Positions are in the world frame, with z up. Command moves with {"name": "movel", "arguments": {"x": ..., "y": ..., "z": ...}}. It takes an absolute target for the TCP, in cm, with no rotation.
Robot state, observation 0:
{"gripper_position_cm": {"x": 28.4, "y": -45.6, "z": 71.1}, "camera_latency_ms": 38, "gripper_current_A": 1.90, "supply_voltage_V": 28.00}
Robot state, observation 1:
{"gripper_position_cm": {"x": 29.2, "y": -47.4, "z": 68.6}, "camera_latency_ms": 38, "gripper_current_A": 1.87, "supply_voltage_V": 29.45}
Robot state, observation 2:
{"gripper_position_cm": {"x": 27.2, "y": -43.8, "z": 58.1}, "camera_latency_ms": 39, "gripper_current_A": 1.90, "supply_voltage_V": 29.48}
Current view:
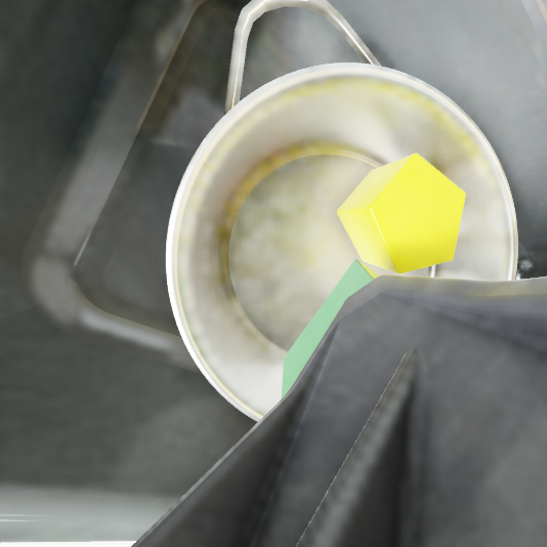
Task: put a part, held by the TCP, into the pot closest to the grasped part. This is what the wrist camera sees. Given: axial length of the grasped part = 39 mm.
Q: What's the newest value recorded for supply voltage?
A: 29.48 V

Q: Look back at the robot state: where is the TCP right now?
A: {"x": 27.2, "y": -43.8, "z": 58.1}

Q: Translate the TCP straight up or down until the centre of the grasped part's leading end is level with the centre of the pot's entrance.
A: {"name": "movel", "arguments": {"x": 27.2, "y": -43.8, "z": 57.7}}

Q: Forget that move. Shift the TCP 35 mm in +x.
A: {"name": "movel", "arguments": {"x": 30.7, "y": -43.8, "z": 58.1}}
